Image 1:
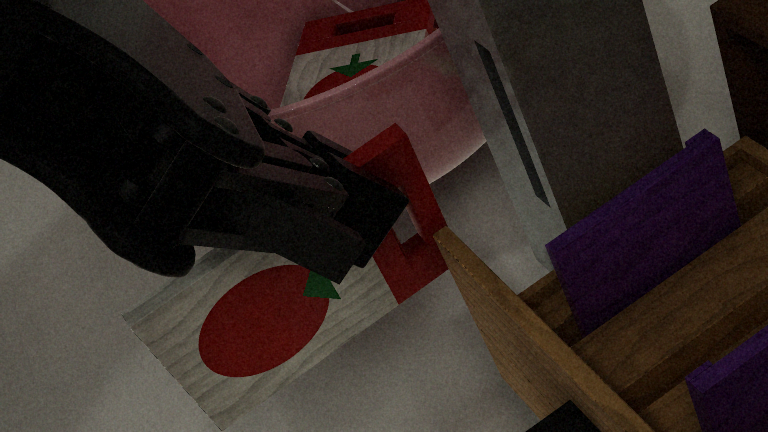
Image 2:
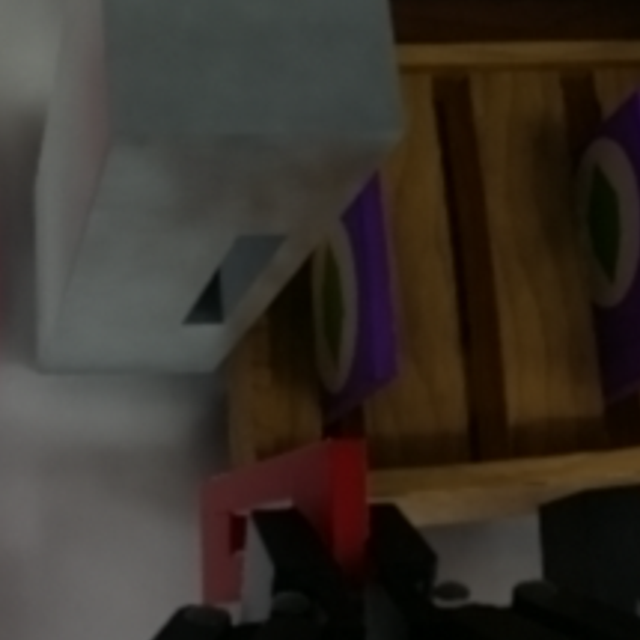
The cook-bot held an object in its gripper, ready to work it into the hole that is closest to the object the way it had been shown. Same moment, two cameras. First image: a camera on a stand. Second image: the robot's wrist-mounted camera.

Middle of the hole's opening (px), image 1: [514, 127]
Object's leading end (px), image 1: [431, 194]
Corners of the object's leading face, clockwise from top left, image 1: [395, 121], [407, 133], [463, 259], [451, 247]
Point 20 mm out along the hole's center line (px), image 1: [444, 175]
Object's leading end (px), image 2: [274, 462]
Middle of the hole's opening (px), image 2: [229, 284]
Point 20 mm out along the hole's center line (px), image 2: [236, 423]
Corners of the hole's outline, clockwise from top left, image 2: [237, 235], [290, 233], [222, 324], [179, 325]
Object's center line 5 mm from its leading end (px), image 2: [275, 498]
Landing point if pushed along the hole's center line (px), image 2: [263, 281]
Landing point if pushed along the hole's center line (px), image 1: [523, 132]
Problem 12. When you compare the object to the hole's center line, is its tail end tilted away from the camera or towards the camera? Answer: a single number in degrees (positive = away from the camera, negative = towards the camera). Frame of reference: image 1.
1
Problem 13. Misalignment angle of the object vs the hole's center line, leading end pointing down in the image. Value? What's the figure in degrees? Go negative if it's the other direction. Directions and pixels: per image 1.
-1
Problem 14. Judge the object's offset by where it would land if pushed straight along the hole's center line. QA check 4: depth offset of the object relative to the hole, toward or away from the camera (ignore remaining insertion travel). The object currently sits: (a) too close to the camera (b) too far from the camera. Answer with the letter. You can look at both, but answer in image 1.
a
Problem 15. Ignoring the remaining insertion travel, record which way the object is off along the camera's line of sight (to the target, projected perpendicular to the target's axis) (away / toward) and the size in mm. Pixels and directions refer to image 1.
Toward, 5 mm
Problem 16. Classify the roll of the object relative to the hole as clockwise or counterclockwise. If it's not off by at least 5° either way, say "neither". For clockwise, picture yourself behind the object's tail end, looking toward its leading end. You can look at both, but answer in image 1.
Clockwise
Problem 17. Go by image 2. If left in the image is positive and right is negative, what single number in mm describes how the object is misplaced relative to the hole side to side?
-5 mm
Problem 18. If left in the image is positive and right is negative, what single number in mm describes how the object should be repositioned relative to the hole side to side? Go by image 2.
+5 mm
